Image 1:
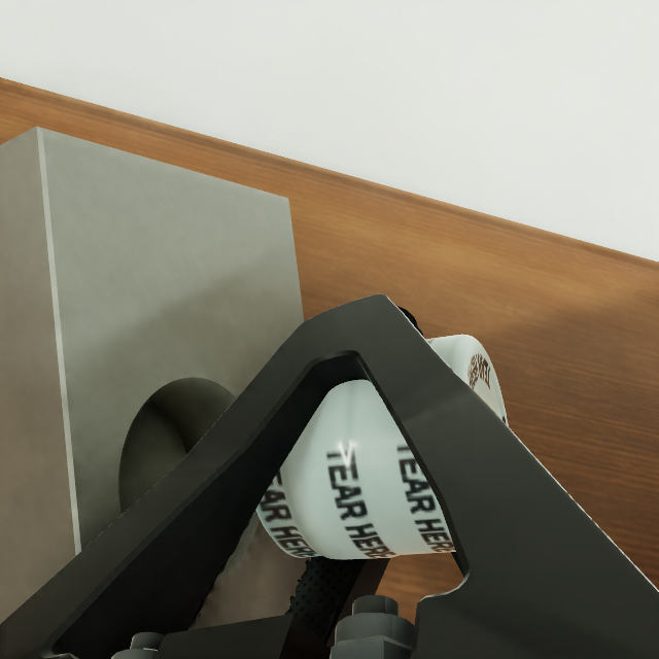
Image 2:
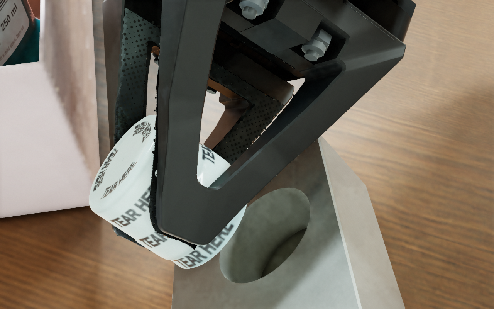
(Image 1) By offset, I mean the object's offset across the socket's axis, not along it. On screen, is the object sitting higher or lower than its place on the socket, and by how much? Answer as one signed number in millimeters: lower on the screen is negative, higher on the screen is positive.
+2.5 mm
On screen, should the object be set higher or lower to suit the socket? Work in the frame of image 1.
lower
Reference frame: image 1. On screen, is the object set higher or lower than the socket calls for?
higher
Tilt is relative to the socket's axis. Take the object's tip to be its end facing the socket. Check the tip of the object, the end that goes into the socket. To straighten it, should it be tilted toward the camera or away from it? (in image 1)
Away from it
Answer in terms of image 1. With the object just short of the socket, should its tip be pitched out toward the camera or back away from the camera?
Back away from the camera
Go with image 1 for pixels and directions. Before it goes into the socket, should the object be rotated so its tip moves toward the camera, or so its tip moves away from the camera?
It should be rotated so its tip moves away from the camera.
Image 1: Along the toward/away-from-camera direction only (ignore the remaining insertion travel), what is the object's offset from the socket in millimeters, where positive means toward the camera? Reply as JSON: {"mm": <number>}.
{"mm": -7.0}
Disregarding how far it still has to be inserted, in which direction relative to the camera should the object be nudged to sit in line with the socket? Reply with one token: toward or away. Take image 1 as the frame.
toward
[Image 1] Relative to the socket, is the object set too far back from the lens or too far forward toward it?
Too far back from the lens, 7.0 mm.
